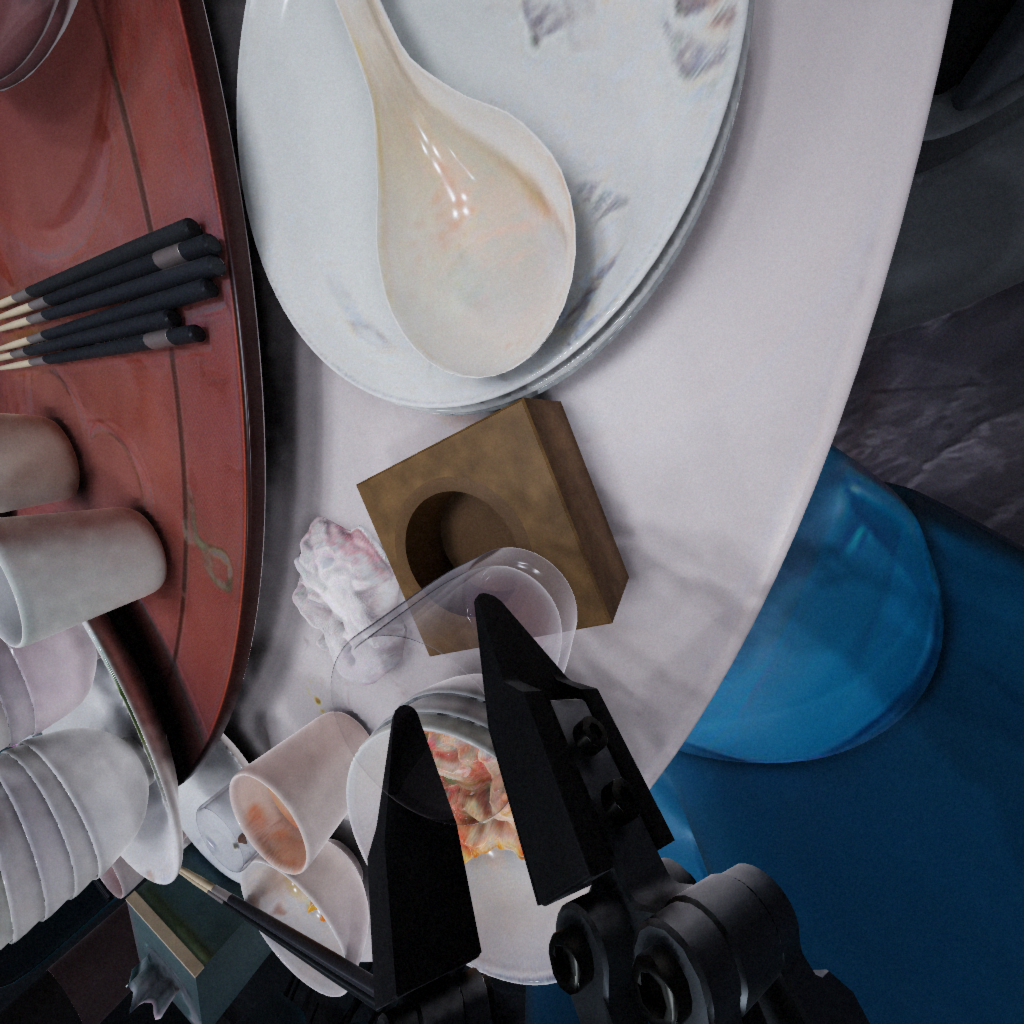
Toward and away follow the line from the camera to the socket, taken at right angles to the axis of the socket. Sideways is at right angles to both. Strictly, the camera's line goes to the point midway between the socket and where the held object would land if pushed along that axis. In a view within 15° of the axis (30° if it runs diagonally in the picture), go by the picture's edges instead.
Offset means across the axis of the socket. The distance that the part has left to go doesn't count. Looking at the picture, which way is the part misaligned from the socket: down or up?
Down
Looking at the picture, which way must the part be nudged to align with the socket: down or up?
Up
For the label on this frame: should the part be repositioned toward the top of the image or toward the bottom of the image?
Top
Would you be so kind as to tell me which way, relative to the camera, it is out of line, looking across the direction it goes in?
Toward the camera
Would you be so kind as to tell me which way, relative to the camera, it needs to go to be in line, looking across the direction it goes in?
Away from the camera
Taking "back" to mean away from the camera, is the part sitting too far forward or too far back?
too far forward
